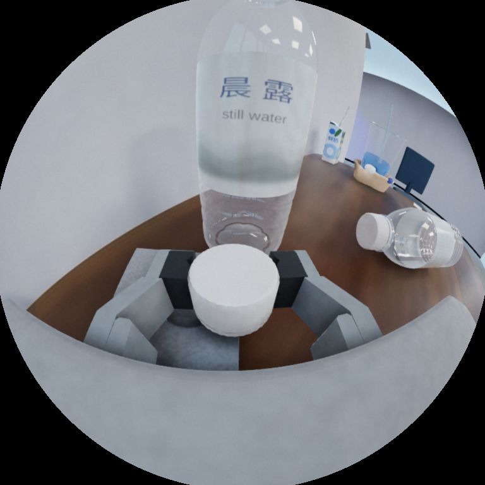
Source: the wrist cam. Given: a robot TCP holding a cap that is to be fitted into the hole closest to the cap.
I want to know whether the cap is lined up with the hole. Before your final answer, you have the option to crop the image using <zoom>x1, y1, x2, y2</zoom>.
<zoom>90, 150, 380, 440</zoom>
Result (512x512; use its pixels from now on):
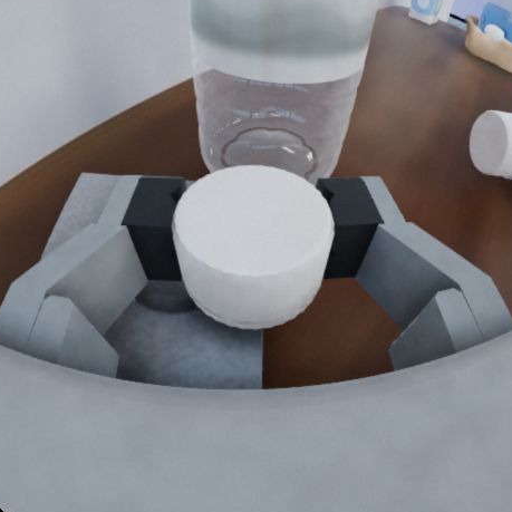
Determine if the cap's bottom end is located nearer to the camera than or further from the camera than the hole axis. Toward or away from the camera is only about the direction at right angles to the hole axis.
Nearer
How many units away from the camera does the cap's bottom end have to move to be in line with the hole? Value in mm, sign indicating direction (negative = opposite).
12.5
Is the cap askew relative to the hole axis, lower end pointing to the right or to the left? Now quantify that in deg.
2 degrees left
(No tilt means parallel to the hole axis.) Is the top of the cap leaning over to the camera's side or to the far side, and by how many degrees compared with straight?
To the far side, 10 degrees.
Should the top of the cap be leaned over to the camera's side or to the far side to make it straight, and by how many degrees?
To the camera's side, 10 degrees.
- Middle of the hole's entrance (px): x=173, y=255
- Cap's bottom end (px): x=252, y=267
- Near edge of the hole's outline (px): x=183, y=312
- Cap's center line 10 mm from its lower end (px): x=252, y=239
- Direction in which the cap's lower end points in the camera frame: [-0.05, 0.82, 0.57]
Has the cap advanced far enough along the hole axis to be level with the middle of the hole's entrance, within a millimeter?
No
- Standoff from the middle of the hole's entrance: 9.3 mm
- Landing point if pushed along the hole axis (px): x=251, y=283
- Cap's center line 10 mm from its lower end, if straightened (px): x=253, y=246
